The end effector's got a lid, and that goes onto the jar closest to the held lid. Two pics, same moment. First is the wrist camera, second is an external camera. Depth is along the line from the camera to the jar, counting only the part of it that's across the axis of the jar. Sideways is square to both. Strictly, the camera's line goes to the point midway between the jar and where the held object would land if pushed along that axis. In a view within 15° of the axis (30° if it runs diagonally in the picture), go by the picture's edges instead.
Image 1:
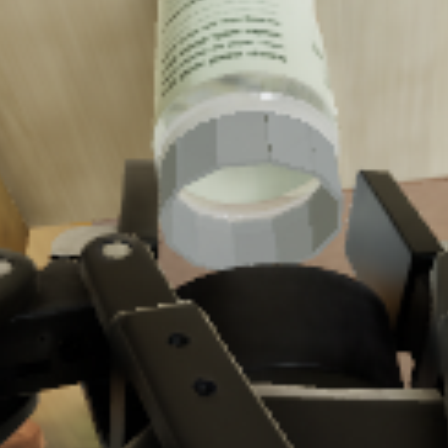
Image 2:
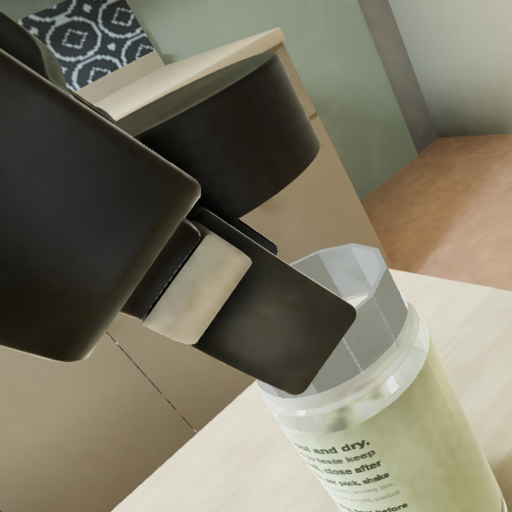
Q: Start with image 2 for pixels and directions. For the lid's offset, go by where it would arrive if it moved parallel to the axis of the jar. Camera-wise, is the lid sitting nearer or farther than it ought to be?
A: nearer

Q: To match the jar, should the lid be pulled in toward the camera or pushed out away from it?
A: Pushed out

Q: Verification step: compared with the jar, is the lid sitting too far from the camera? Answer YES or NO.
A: NO

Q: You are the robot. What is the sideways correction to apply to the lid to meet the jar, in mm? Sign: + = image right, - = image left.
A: +5 mm

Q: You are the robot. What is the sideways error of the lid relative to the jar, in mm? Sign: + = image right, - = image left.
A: -5 mm
